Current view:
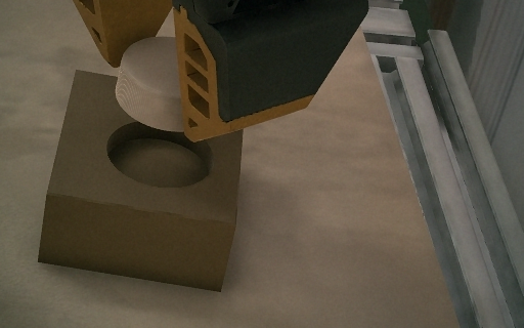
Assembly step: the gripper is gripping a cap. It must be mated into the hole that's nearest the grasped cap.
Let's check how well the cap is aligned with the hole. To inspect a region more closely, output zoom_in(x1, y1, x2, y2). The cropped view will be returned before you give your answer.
zoom_in(80, 0, 300, 220)
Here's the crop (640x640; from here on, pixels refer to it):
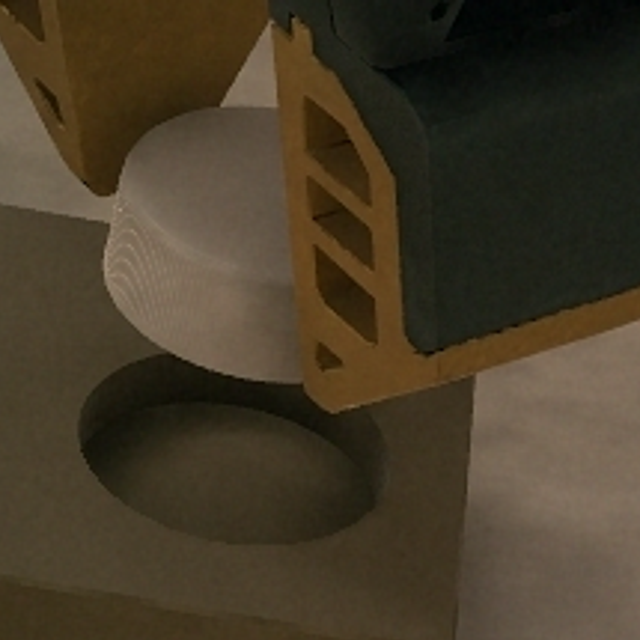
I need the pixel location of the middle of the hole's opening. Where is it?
[235, 444]
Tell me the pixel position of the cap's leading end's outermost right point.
[411, 317]
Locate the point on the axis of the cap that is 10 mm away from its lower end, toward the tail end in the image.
[272, 216]
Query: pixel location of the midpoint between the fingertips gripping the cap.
[232, 286]
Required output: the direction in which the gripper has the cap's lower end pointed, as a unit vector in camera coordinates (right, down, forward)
[-0.20, 0.77, 0.61]
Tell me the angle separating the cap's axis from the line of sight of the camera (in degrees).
54 deg
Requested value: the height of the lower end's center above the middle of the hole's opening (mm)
19.6 mm
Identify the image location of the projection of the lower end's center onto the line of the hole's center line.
[260, 310]
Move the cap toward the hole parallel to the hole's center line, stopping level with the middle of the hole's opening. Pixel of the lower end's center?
[233, 420]
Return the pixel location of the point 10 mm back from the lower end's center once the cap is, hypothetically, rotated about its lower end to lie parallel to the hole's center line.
[271, 215]
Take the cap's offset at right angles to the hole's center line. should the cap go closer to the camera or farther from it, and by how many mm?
closer to the camera, 4.7 mm
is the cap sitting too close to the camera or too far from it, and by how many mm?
too far from the camera, 4.7 mm
